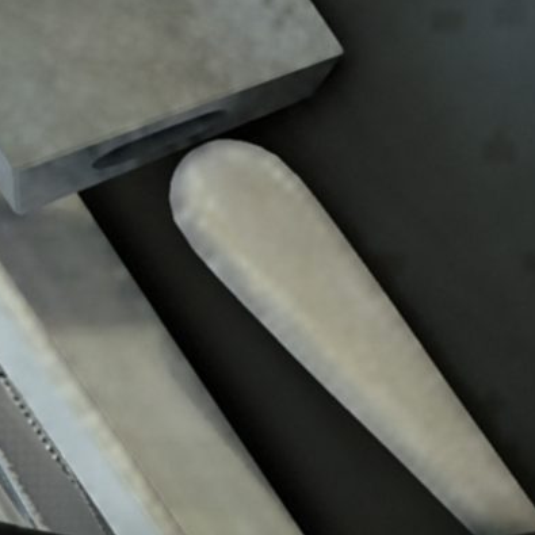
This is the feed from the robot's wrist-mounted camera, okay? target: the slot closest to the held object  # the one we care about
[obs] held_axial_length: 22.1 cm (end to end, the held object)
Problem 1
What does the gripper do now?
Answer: Tilt the held object's back end 6° left and 2° away from the camera, pivoting on its leading end. Move the held object 3 mm left and 4 mm toward the camera. Then slide it straight in.

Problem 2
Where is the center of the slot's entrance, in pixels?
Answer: [165, 137]

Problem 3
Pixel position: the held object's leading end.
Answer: [197, 148]

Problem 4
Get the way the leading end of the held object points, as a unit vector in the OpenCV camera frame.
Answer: [-0.64, -0.76, 0.02]

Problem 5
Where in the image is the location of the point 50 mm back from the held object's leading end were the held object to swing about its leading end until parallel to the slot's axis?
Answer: [384, 425]

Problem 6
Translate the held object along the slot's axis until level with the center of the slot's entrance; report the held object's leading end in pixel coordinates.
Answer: [189, 136]
